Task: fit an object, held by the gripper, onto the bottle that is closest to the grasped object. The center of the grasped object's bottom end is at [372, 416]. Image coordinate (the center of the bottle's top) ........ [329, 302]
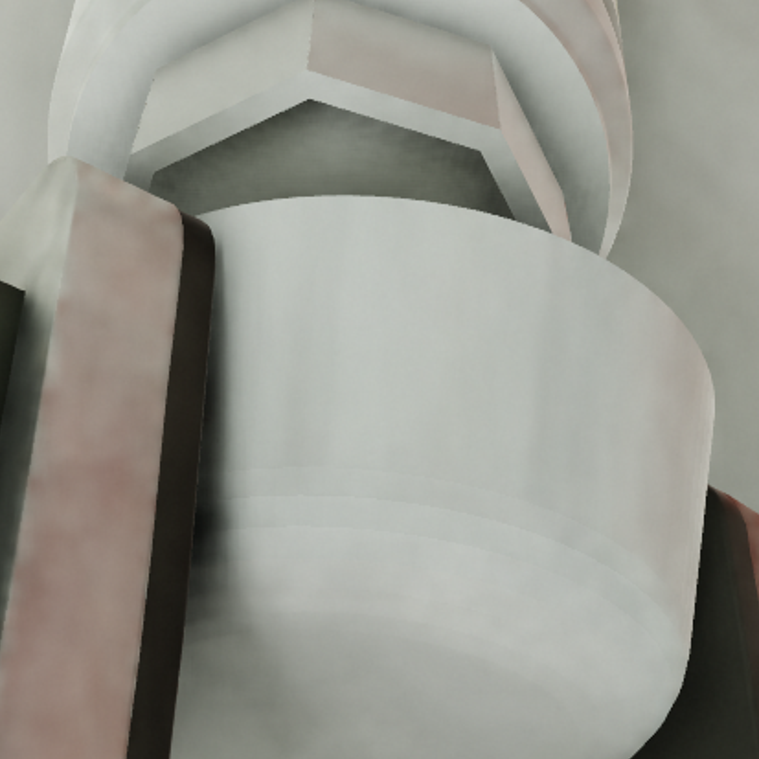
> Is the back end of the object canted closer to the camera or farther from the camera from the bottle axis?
farther
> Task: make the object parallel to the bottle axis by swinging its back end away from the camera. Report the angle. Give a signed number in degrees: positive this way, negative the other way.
-23
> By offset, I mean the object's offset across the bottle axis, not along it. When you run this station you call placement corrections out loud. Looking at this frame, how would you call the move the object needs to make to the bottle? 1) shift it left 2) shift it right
1
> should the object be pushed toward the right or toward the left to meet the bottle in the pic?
toward the left
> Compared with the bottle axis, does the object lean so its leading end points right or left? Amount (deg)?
2 degrees right
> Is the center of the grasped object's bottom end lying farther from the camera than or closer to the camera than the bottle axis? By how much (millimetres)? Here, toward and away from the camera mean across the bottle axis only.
0.1 mm farther
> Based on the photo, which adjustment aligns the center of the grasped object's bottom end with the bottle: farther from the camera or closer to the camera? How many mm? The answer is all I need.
0.1 mm closer
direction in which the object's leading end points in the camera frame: [0.09, -0.82, 0.56]
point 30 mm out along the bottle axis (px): [304, 692]
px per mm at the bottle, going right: 18.7
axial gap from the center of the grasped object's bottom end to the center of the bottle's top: 10.5 mm
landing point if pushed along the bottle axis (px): [375, 306]
